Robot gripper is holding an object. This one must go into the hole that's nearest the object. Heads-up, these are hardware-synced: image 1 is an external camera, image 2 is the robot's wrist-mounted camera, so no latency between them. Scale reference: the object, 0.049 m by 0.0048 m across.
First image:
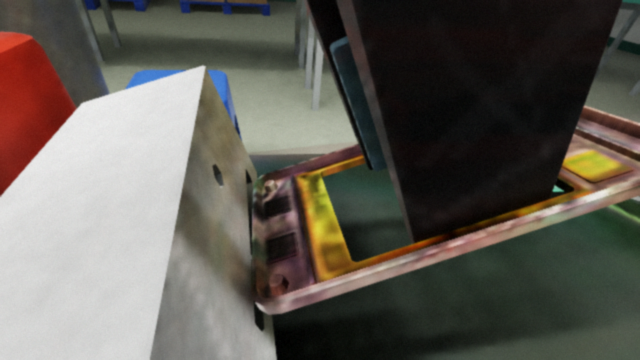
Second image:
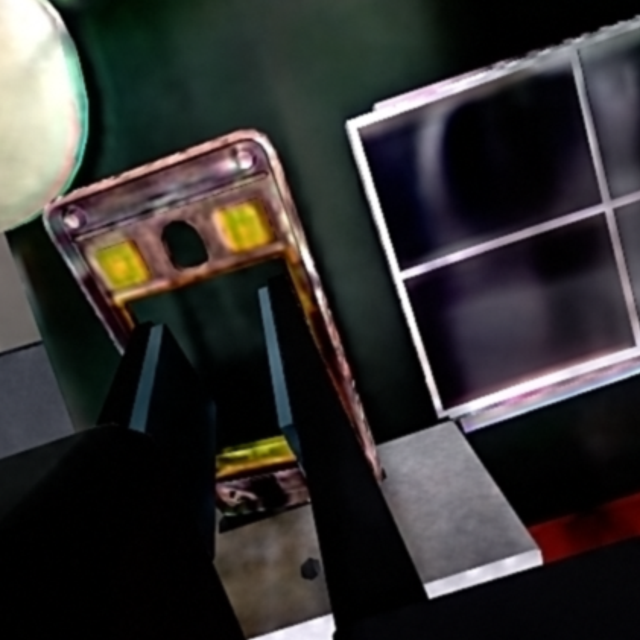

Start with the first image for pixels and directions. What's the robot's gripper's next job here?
Roll the object 9° counterclockwise, as seen from its tail end. Then slide it straight in.
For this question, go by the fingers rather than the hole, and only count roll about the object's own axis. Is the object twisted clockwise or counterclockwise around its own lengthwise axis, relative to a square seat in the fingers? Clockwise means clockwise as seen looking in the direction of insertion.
clockwise
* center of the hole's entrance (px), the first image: (253, 232)
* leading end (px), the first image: (255, 232)
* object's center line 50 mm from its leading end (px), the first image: (438, 173)
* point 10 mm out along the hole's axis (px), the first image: (290, 220)
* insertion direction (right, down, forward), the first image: [-0.95, 0.31, -0.03]
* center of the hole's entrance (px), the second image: (300, 498)
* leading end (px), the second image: (300, 496)
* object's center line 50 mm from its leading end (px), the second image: (234, 355)
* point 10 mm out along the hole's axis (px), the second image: (288, 474)
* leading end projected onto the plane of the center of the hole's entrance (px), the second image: (301, 497)
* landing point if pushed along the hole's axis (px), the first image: (253, 233)
